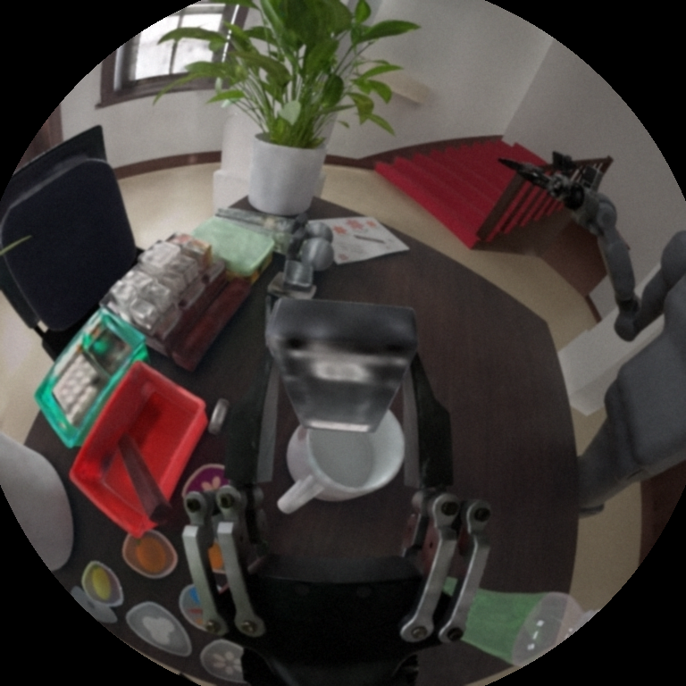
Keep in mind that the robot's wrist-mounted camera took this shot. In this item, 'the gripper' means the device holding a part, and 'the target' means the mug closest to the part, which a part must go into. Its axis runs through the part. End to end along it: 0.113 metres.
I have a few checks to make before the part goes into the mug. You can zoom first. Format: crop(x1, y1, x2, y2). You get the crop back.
crop(240, 250, 550, 560)
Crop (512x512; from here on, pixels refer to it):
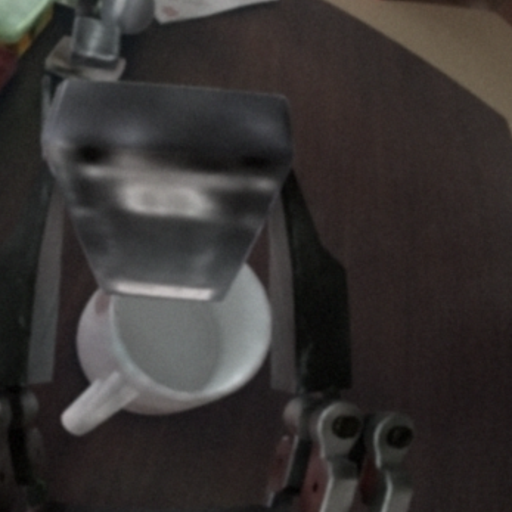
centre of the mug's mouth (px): x=196, y=315
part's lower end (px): x=164, y=282
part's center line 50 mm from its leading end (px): x=166, y=236
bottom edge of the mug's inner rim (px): x=197, y=394
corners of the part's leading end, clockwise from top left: x=108, y=257, x=224, y=268, x=223, y=305, x=102, y=294
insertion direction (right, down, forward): [-0.29, 0.54, 0.79]
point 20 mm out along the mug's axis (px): x=212, y=305
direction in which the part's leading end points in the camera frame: [-0.02, 0.58, 0.82]
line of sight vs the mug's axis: 24°
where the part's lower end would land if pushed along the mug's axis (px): x=155, y=291

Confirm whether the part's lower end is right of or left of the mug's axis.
left

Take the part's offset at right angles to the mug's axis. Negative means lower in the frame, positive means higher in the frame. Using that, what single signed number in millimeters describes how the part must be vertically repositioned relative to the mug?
-10.5 mm

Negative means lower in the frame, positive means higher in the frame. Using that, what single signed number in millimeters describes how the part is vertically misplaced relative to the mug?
+10.5 mm
